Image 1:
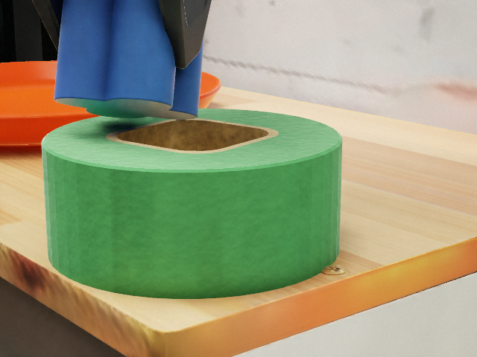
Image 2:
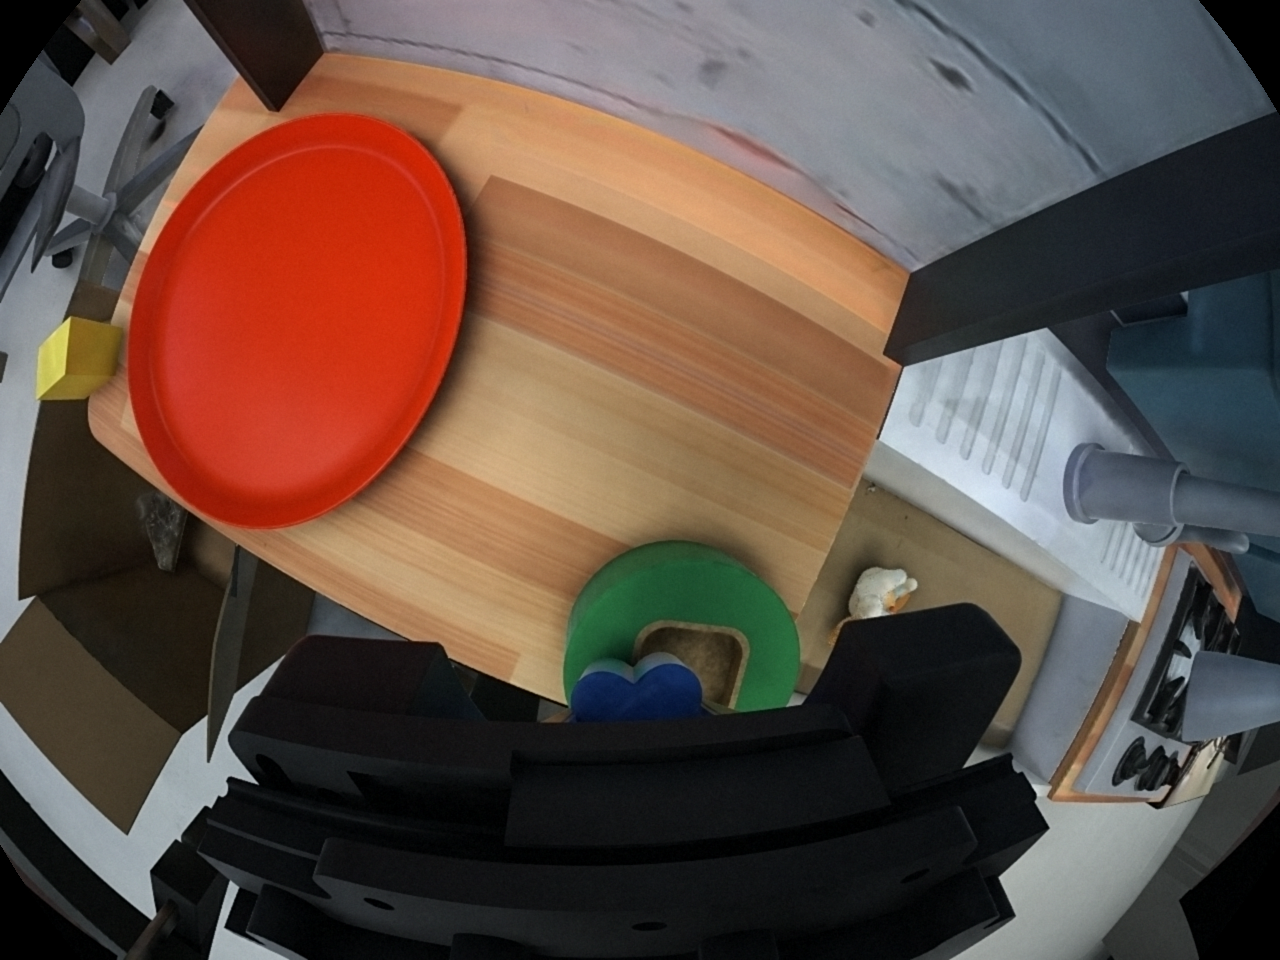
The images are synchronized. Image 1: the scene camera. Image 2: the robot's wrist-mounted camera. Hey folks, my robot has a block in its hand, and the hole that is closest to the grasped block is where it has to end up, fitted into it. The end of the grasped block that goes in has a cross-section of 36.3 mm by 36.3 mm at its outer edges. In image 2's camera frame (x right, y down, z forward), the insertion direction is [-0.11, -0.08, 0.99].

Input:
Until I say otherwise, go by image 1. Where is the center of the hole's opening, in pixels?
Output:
x=193, y=134
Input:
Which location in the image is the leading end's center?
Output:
x=127, y=109
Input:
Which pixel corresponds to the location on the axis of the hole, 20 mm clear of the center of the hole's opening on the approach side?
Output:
x=192, y=67
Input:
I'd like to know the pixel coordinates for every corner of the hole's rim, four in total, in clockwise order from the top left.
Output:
x=102, y=136, x=186, y=117, x=281, y=131, x=200, y=154
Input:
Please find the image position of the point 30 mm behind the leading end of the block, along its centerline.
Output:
x=136, y=10
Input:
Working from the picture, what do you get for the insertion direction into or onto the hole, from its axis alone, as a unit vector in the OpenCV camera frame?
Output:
[0.00, 0.97, 0.25]
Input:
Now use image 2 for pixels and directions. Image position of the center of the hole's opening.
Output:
x=686, y=677
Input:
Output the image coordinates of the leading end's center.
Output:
x=637, y=705
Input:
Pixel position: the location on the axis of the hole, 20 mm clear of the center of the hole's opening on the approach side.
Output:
x=698, y=703
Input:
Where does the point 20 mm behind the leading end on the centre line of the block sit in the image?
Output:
x=638, y=716
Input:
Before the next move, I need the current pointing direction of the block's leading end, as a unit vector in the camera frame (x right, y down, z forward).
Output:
[-0.02, 0.25, 0.97]
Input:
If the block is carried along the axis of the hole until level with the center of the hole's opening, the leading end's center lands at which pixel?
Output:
x=635, y=695
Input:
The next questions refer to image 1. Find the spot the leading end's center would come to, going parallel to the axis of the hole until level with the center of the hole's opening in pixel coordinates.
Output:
x=128, y=132
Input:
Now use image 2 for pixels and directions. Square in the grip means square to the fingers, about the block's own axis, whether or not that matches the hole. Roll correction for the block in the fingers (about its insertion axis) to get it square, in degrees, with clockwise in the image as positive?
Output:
3°
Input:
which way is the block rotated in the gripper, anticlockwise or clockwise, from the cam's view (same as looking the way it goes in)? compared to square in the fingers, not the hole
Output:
anticlockwise
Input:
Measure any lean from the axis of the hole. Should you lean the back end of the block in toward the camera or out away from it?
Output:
away
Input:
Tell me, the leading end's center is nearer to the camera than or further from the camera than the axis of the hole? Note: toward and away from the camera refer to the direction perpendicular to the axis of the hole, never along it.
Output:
further
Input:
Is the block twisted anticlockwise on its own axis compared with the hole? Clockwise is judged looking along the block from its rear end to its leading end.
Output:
yes
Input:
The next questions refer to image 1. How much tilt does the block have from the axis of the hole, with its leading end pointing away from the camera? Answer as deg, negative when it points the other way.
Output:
-19
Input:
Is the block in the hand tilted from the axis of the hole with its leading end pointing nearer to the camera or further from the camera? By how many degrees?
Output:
nearer, 19°
